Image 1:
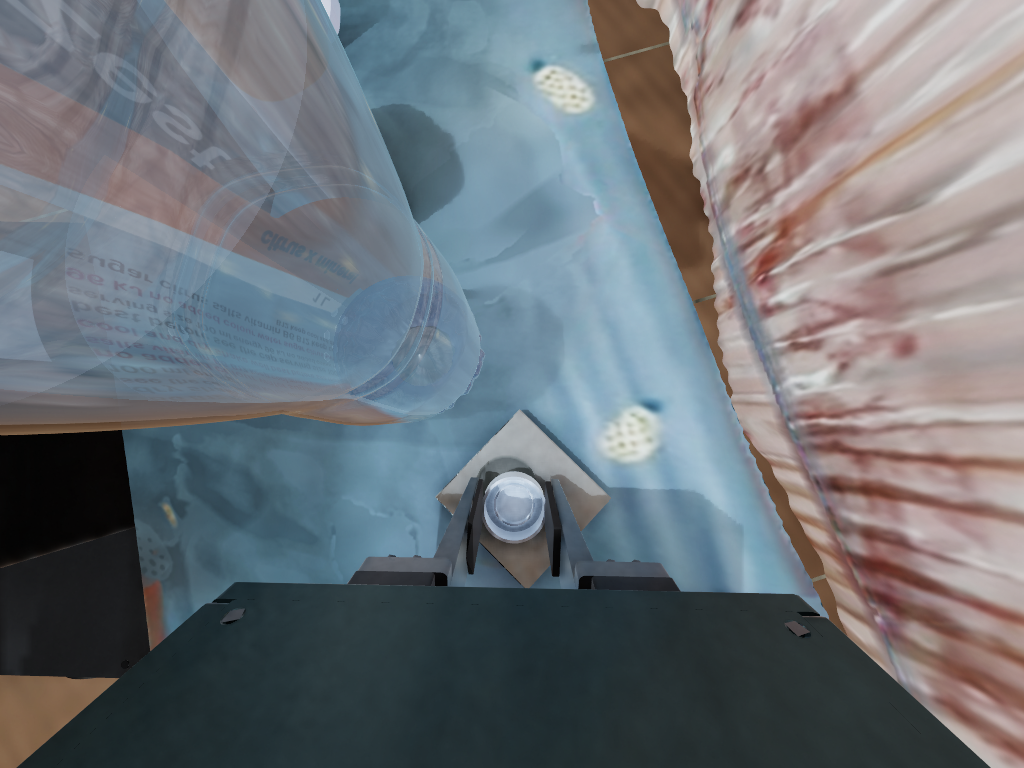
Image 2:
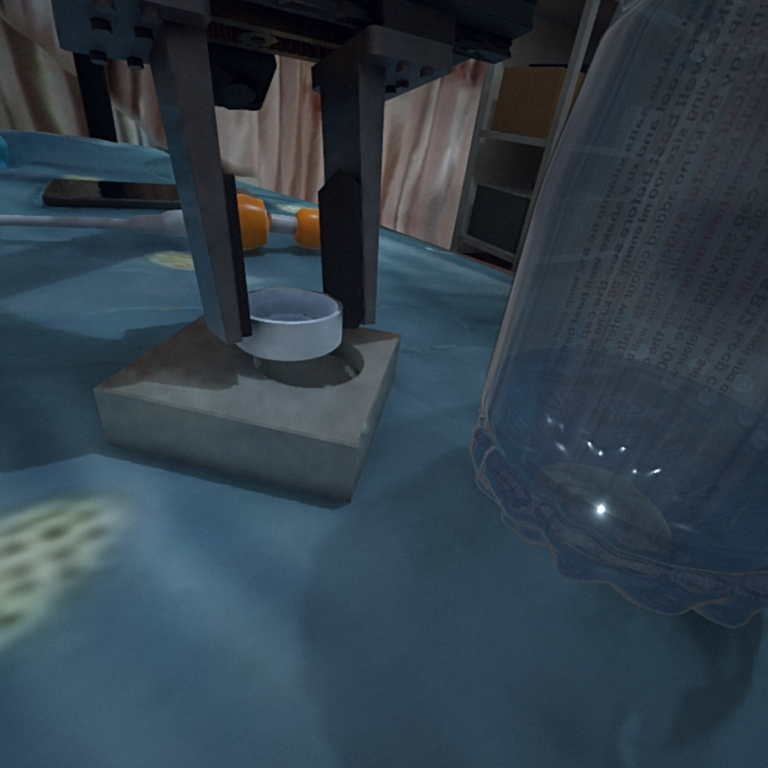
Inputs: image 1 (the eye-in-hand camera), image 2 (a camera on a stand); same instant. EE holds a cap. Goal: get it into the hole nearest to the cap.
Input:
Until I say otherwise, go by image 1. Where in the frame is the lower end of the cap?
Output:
[514, 501]

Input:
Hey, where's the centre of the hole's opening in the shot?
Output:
[505, 487]

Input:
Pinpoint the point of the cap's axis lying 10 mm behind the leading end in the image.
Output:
[514, 508]

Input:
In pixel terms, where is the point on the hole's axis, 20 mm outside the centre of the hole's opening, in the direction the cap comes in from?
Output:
[505, 496]

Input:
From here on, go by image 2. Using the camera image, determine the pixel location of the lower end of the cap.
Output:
[288, 339]

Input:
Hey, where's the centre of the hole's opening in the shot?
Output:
[310, 358]

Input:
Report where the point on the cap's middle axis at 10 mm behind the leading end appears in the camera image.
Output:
[288, 310]

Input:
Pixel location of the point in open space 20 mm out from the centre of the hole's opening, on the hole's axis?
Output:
[312, 300]

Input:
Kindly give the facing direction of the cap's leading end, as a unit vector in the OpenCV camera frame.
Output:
[-0.09, 0.88, 0.47]

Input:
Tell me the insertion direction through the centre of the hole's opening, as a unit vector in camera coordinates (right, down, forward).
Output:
[-0.12, 0.84, 0.52]

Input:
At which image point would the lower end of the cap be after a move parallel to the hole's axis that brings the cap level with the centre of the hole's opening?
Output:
[288, 351]

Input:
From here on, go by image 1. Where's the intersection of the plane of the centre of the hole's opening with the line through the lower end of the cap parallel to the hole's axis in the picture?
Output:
[514, 499]

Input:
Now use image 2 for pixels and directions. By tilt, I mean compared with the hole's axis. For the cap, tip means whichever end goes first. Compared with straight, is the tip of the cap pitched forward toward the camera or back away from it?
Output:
The tip is pitched forward toward the camera.

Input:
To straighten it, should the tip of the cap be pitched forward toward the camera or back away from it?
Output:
The tip should be pitched back away from the camera.

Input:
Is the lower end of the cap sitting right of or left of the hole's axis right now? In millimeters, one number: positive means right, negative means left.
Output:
-7

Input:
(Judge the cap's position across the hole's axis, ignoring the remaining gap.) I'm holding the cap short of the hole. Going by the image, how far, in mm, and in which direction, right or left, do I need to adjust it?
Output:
7 mm, right

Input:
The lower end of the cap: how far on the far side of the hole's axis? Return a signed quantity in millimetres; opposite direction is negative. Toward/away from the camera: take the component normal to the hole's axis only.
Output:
+4

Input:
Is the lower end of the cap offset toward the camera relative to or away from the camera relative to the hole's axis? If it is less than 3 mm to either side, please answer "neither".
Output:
Away

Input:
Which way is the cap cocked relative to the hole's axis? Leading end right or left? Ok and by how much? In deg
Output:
1.1° right

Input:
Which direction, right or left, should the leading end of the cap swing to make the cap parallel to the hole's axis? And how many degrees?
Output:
1.1° left
